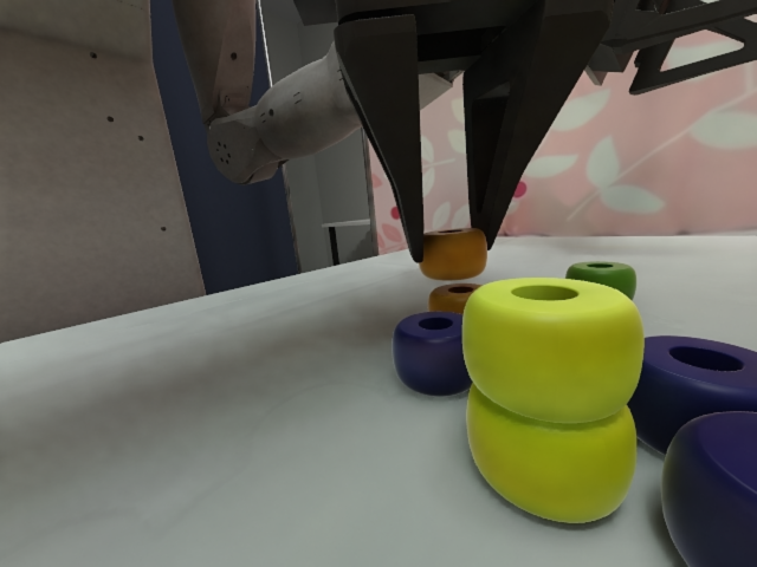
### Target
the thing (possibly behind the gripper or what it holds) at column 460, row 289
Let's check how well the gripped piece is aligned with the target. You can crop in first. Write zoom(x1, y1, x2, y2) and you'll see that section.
zoom(380, 200, 530, 350)
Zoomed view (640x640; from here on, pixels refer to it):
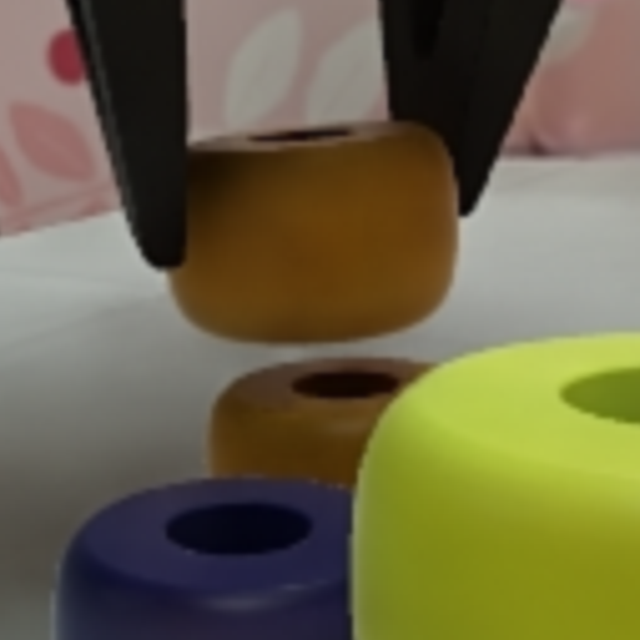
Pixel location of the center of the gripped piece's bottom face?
(310,318)
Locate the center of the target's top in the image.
(345,383)
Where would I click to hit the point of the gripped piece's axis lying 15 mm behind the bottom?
(303,170)
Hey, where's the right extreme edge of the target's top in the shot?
(479,379)
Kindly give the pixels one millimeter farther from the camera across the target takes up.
2.6
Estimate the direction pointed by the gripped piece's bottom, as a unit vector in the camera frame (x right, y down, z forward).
[0.11, 0.97, 0.24]
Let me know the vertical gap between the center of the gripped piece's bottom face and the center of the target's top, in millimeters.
6.2 mm
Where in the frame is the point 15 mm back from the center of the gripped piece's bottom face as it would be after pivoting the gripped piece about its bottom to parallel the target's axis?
(304,170)
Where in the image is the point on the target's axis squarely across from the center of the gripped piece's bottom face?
(343,323)
